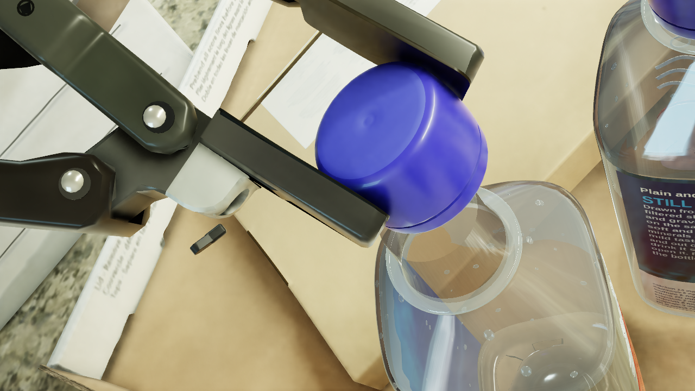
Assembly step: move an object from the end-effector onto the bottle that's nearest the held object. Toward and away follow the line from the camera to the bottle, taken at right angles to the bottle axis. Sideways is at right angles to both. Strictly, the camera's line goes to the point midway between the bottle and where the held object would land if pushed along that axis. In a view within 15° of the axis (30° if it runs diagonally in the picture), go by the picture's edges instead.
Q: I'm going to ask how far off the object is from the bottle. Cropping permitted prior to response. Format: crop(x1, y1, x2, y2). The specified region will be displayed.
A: crop(310, 60, 550, 300)
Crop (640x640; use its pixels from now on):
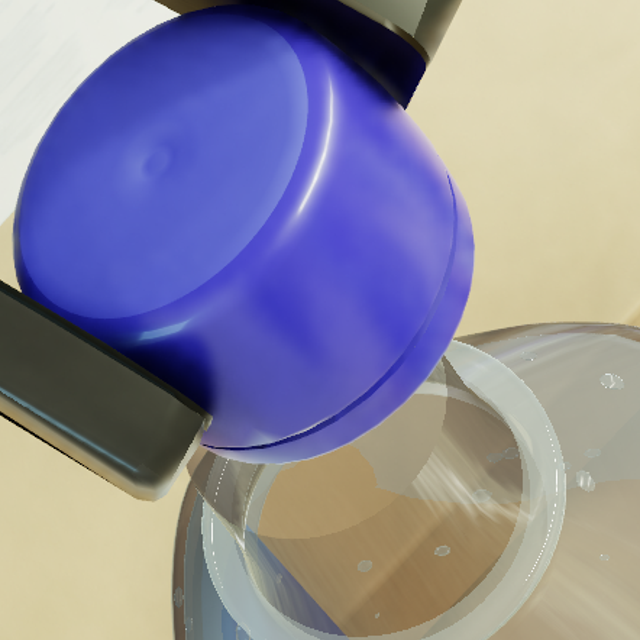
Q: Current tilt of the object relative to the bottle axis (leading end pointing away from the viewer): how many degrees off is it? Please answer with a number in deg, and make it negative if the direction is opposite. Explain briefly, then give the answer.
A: Leading end at (313, 300)
20 mm back along its center line: (171, 175)
If it were straight, that would be at (223, 166)
The difference has a component of 26.7 px away from the viewer
At about 10.66 px/mm, that's 26.7 / 10.66 = 2.5 mm
Its top leans asin(2.5 / 20) = 7° that way, so its leading end points toward the viewer
=> -7
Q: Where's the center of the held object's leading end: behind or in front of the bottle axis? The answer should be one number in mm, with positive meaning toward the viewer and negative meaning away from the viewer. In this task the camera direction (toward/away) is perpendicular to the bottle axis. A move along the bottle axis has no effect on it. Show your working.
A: Leading end at (313, 300), bottle at (309, 408)
Gap along the axis ≈ 7.2 mm
Pushed straight on, it lands at (341, 342)
Its miss has a component of 36.0 px away from the viewer
Scale that way ≈ 10.26 px/mm
Offset = 36.0 / 10.26 = 3.5 mm
=> -3.5
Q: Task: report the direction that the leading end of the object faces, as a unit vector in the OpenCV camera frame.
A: [0.59, 0.43, 0.68]
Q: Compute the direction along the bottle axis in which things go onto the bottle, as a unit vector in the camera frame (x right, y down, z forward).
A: [0.41, 0.45, 0.79]
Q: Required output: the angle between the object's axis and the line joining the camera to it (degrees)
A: 43°
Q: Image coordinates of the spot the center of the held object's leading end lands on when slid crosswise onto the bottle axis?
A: (280, 368)
